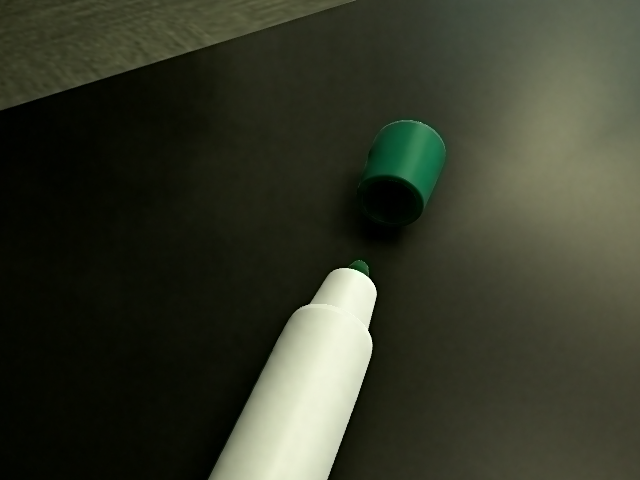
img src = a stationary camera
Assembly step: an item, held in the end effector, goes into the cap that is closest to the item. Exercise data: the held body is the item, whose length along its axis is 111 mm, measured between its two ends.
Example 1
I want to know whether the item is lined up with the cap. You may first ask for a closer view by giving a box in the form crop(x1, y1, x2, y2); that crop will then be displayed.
crop(200, 110, 510, 420)
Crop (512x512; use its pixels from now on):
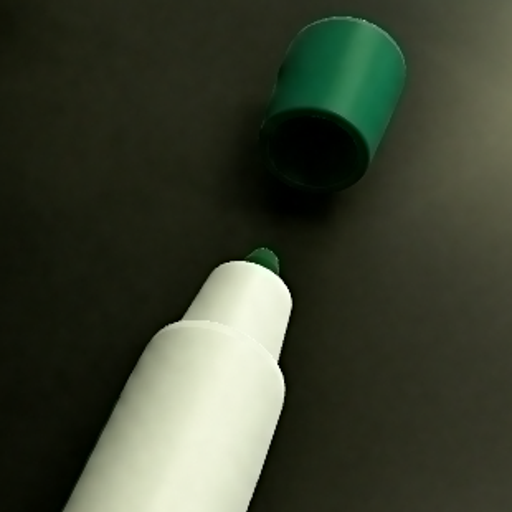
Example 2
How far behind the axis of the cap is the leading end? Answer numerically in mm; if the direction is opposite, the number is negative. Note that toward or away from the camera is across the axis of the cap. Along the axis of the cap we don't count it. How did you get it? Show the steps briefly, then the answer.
Leading end at (265, 256), cap at (312, 152)
Gap along the axis ≈ 23.9 mm
Pushed straight in, it lands at (312, 144)
Its miss has a component of 7.7 px toward the viewer
Scale that way ≈ 5.25 px/mm
Offset = 7.7 / 5.25 = 1.5 mm
Answer: -1.5
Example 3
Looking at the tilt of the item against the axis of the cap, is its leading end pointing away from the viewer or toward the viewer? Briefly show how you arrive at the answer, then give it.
If it were straight, the item would be seen about 47° from end-on
It's seen about 45° from end-on
Its rear end leans 47 - 45 = 2° toward the viewer, so its leading end points away from the viewer
Answer: away
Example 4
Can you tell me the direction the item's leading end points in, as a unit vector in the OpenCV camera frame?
[0.32, -0.62, 0.72]
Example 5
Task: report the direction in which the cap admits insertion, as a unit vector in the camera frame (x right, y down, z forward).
[0.32, -0.65, 0.69]
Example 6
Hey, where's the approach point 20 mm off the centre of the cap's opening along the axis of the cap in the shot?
(274, 245)
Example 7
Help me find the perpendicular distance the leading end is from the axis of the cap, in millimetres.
1.5
